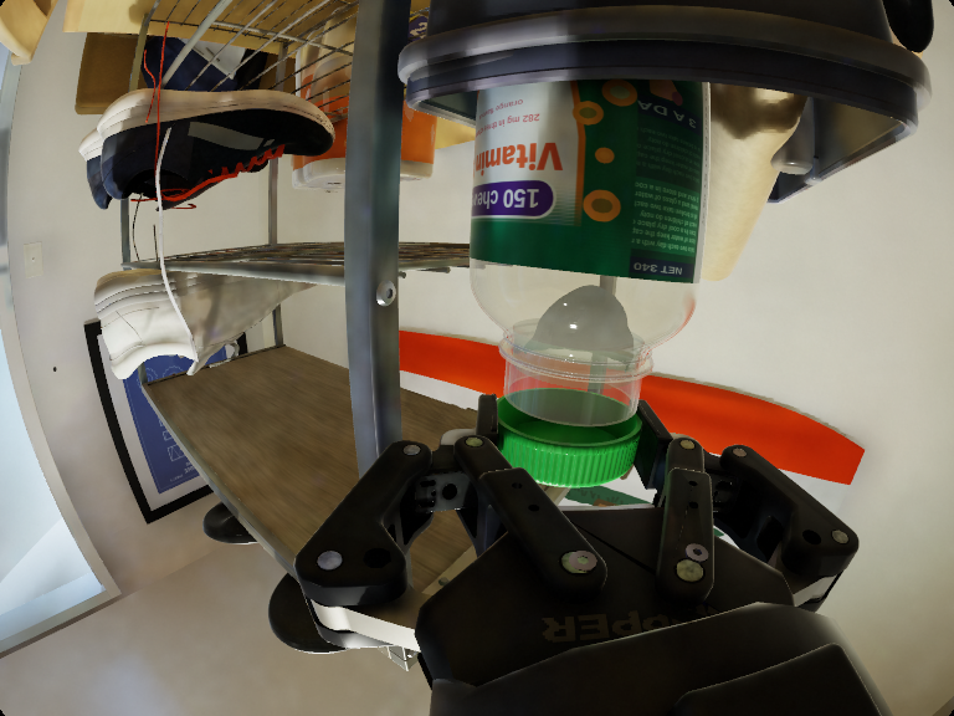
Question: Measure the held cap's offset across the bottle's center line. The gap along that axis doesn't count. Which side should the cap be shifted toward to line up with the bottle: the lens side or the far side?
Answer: the lens side

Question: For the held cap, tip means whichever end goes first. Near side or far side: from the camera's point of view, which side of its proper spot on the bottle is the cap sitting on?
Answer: Far side

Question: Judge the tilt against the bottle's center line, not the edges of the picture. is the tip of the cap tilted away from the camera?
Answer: yes

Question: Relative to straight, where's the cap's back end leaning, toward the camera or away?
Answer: It's leaning toward the camera.
